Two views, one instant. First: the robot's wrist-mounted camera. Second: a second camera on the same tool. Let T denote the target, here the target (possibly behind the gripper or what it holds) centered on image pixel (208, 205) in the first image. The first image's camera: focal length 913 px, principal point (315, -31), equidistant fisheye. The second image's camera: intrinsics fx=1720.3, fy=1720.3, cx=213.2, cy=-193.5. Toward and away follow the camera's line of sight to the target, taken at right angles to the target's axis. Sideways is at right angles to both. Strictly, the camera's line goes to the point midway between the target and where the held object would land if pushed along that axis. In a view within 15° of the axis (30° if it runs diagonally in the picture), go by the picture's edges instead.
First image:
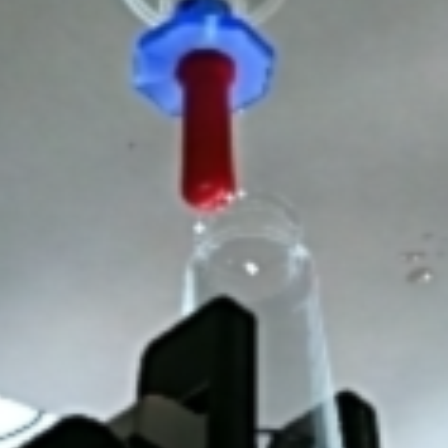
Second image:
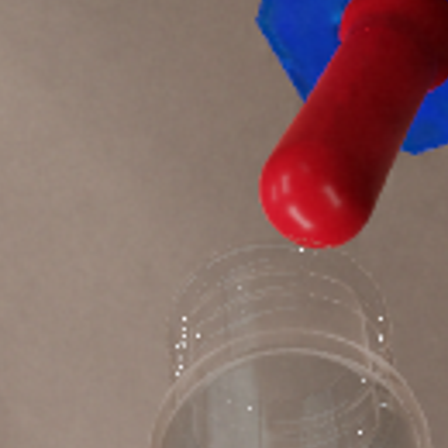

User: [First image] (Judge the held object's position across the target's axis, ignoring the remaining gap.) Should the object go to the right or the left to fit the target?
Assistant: It should go to the left.
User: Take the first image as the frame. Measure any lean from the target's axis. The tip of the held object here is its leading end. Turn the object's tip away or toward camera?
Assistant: toward
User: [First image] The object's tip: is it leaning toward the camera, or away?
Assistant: away
